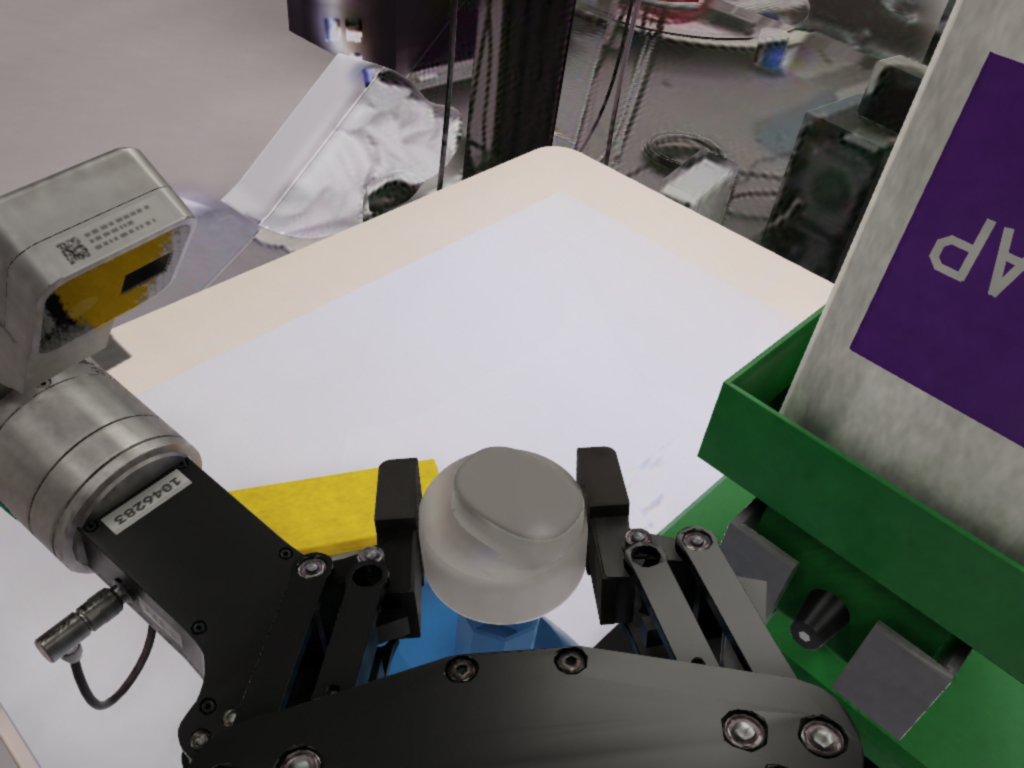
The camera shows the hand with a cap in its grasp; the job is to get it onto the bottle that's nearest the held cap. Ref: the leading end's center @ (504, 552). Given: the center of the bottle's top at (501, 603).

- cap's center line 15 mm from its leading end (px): (502, 507)
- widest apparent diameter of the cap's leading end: 164 px
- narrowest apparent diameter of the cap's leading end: 136 px
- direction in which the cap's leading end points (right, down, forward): [0.02, 0.72, 0.69]
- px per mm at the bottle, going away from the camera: 4.0
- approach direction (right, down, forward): [-0.10, 0.74, 0.67]
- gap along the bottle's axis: 16.1 mm
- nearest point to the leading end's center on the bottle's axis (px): (508, 559)
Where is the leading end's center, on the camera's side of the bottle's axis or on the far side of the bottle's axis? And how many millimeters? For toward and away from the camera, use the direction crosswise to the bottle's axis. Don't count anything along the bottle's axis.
far side, 1.5 mm
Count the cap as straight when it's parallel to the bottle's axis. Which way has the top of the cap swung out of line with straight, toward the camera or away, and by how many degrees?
Toward the camera, 2.3°
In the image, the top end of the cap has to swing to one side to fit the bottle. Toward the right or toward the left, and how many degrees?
Toward the right, 6.4°
